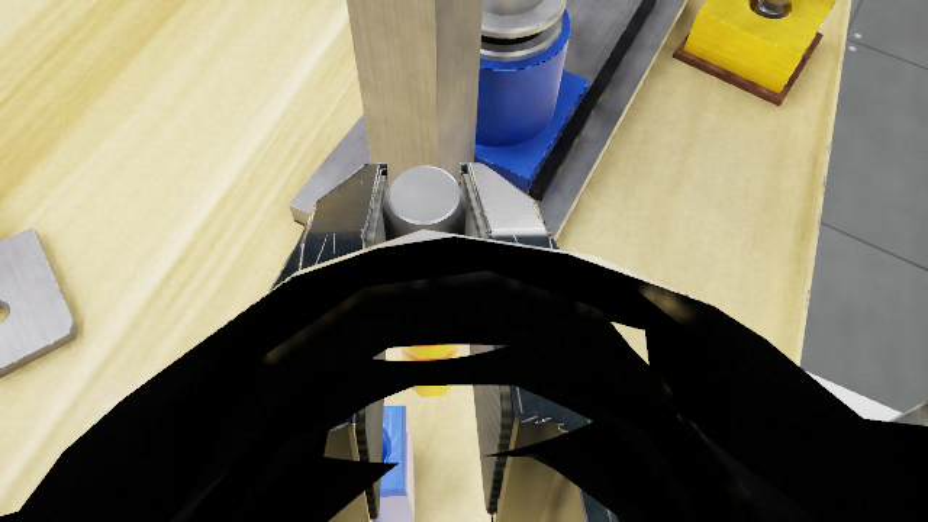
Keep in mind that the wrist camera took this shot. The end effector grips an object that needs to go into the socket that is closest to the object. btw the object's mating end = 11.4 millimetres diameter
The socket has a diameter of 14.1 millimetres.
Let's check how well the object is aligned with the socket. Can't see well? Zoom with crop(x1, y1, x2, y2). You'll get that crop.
crop(320, 212, 630, 522)
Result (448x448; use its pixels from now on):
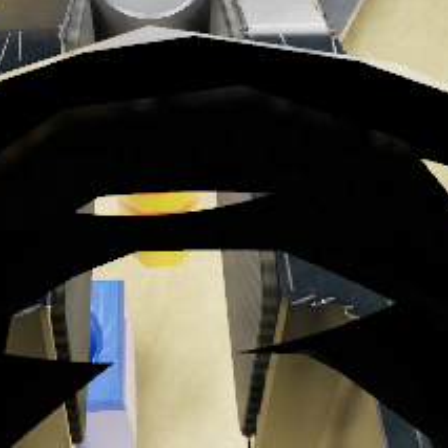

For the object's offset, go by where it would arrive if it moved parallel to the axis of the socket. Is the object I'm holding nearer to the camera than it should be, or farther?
It's farther than it should be.

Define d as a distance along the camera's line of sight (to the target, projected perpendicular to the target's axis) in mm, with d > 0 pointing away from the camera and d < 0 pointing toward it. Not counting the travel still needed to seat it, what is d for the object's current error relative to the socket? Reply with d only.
2.5

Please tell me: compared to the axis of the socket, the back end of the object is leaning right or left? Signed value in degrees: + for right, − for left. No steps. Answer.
0

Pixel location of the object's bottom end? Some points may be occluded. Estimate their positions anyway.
(160, 232)

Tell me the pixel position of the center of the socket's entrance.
(58, 341)

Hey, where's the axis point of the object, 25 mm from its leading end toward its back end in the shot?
(157, 161)

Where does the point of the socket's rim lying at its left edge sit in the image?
(16, 352)

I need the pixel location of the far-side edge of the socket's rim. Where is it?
(50, 302)

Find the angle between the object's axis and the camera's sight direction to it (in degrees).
22

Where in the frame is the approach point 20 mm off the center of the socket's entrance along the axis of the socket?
(44, 308)

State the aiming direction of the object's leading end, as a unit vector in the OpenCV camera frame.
[-0.03, 0.52, 0.85]

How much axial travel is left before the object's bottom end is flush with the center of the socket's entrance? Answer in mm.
34.8 mm
